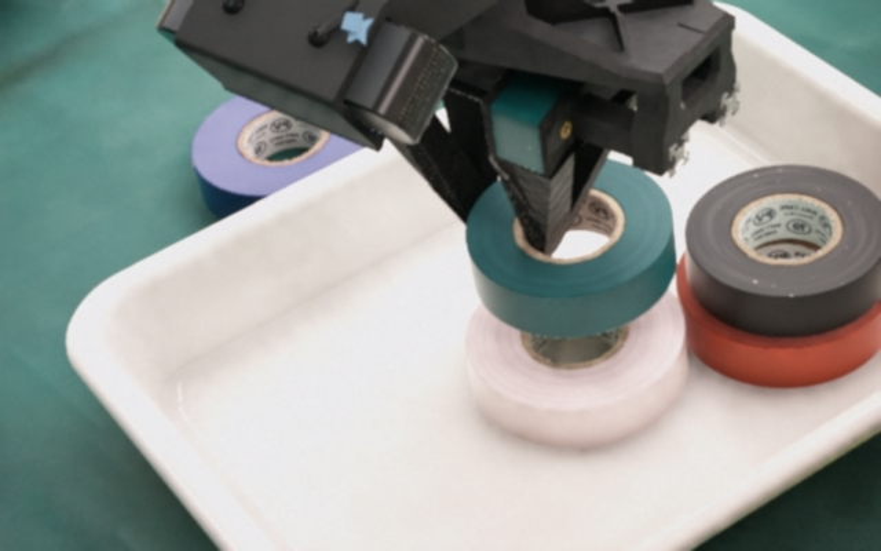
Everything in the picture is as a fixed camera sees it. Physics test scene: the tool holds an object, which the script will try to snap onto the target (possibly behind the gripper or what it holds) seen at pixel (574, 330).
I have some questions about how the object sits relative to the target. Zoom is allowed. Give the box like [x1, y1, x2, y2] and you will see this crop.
[350, 20, 790, 460]
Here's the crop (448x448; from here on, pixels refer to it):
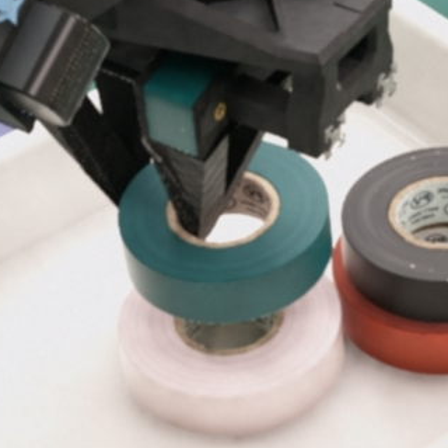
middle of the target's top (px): [228, 315]
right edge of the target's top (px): [341, 303]
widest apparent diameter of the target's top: 224 px
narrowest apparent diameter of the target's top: 153 px
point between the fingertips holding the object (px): [165, 221]
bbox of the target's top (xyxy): [117, 242, 341, 395]
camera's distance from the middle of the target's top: 70.6 cm
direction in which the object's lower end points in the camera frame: [0.14, 0.71, 0.68]
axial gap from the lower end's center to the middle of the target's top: 20.4 mm
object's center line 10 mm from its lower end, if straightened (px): [225, 226]
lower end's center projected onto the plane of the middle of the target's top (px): [233, 293]

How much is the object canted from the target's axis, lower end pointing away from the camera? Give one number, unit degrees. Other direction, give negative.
2

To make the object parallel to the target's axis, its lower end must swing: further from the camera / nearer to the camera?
nearer

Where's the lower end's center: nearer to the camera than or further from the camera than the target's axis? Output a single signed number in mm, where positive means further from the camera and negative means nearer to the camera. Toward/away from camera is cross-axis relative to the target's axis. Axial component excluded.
10.7

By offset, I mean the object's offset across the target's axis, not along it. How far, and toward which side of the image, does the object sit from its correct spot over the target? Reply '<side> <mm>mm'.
right 2.5mm
